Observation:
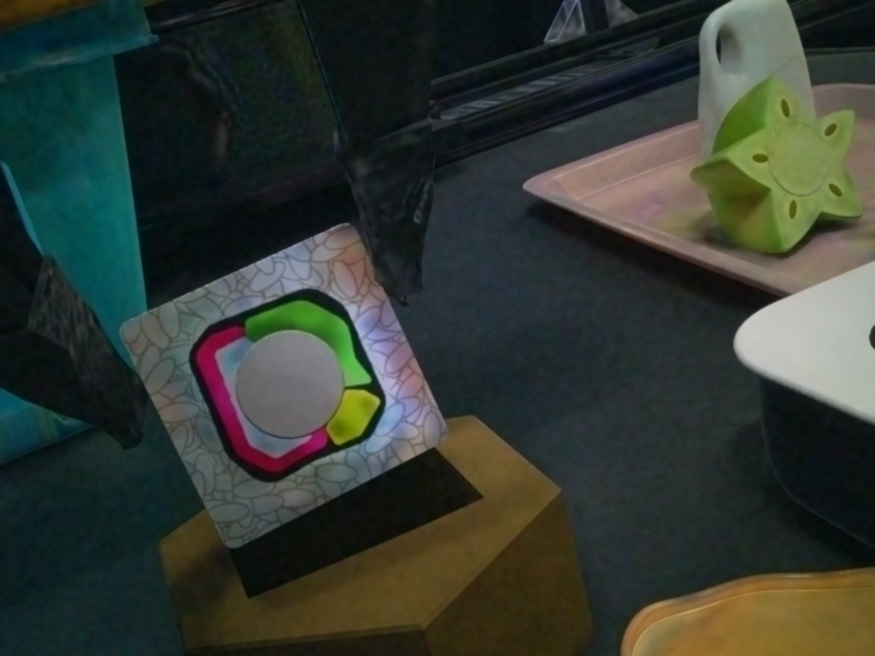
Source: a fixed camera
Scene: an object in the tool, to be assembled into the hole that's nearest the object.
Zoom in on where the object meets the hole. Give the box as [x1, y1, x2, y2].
[50, 116, 590, 656]
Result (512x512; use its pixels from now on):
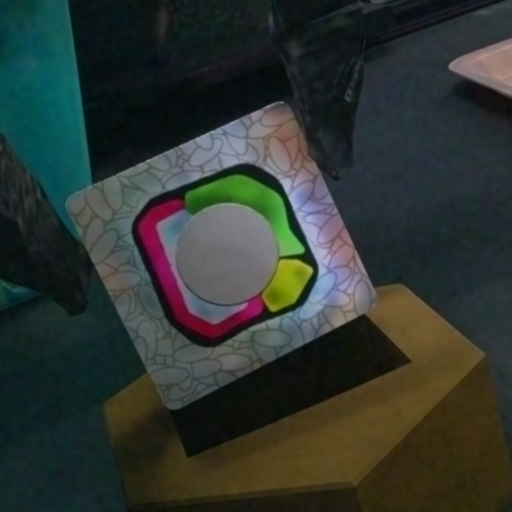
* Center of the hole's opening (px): x=283, y=378
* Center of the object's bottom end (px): x=268, y=346
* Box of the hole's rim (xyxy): [162, 311, 413, 459]
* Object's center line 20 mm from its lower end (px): x=216, y=239
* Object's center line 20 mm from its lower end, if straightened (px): x=233, y=240
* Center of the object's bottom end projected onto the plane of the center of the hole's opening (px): x=278, y=379
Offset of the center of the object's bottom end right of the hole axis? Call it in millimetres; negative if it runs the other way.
-0.9
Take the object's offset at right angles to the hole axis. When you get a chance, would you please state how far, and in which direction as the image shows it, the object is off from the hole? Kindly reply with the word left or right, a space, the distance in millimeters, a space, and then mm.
left 0.9 mm
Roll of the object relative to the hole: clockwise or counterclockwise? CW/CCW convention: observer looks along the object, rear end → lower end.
Clockwise
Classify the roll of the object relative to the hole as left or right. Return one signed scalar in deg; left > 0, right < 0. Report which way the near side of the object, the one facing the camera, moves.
2
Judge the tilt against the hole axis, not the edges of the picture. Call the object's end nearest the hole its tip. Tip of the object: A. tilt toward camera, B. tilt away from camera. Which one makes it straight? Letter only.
B
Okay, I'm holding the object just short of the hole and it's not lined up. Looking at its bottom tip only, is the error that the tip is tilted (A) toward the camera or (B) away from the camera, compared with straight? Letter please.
A
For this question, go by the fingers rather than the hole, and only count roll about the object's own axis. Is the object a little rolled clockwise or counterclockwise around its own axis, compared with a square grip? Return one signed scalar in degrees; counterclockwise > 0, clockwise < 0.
11
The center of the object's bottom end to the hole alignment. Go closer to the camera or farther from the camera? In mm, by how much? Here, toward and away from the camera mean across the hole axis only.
0.3 mm closer
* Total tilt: 16°
